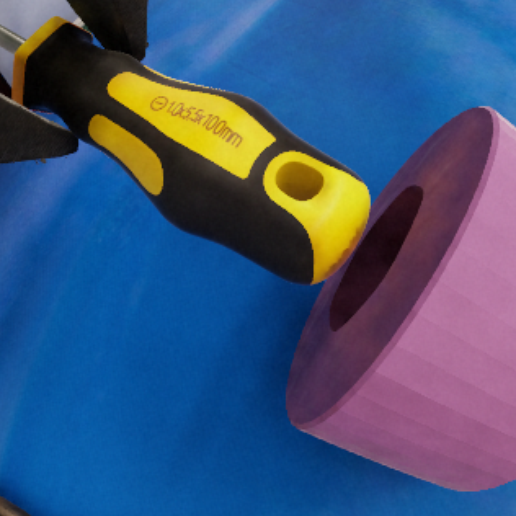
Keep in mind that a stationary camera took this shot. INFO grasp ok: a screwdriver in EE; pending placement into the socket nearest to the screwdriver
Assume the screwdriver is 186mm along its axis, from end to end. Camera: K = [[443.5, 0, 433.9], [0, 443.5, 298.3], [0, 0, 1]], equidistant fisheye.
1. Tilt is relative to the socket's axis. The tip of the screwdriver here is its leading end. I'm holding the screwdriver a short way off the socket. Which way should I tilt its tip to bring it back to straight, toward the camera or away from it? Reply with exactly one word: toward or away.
away
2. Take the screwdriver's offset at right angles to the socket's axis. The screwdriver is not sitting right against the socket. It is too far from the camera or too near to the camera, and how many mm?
Too far from the camera, by 4.0 mm.
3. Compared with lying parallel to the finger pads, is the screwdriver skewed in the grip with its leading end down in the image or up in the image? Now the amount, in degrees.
0 degrees
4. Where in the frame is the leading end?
[355, 247]
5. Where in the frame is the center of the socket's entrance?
[372, 254]
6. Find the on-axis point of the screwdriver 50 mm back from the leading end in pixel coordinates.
[147, 121]
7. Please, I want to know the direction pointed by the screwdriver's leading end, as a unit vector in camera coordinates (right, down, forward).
[0.83, 0.50, 0.23]
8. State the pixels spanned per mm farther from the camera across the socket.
1.2
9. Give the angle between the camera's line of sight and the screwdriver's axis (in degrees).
89 degrees
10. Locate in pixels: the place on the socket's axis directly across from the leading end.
[360, 247]
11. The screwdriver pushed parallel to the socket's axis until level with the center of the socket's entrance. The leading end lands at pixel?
[366, 254]
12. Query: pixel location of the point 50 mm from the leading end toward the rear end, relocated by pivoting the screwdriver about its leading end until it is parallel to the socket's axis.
[134, 112]
